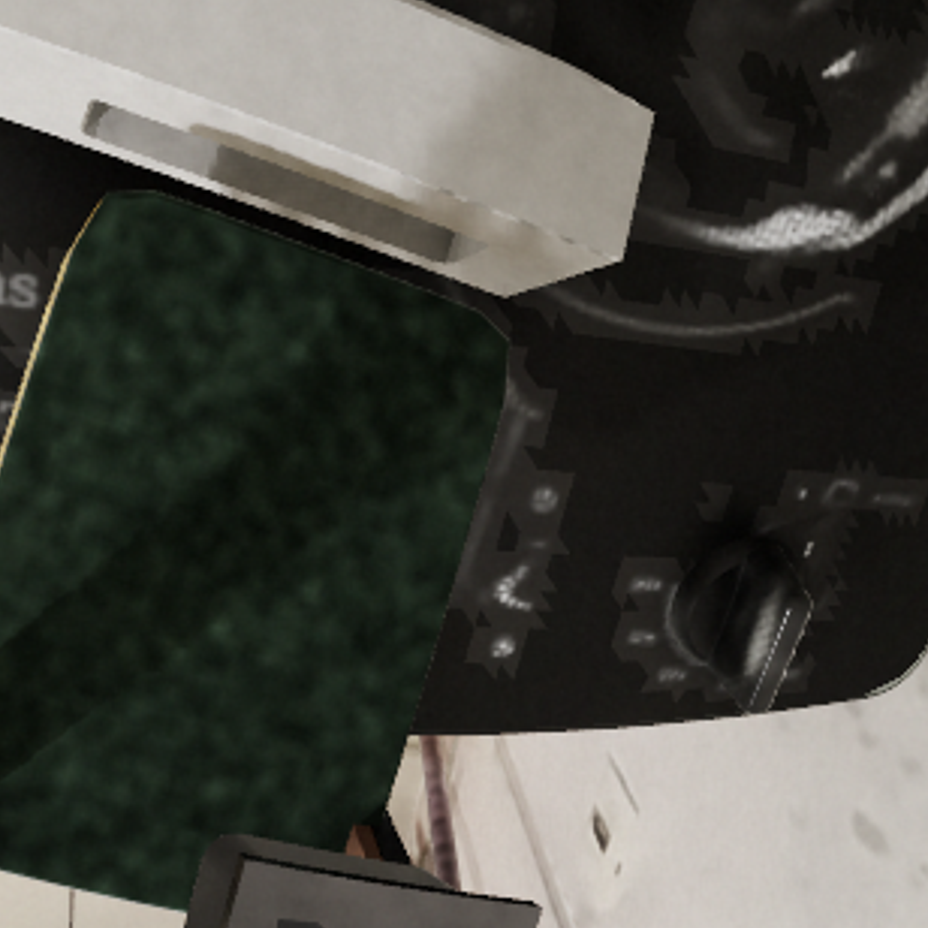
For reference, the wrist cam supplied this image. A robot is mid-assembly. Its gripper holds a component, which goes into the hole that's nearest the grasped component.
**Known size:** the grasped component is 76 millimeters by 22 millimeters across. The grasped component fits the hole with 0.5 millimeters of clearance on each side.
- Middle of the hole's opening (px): [282, 187]
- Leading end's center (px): [307, 256]
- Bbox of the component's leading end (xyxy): [123, 183, 481, 321]
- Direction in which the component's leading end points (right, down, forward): [0.28, -0.94, 0.17]
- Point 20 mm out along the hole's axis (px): [250, 289]
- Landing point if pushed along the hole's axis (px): [332, 175]
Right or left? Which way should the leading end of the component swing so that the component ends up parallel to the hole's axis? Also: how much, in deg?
0 deg
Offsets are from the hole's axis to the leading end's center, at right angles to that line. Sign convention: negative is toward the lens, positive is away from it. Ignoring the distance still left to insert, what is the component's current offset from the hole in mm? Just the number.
-15.4
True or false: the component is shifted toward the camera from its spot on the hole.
True
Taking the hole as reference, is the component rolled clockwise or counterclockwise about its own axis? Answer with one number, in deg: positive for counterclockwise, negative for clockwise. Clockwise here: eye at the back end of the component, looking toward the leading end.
-1
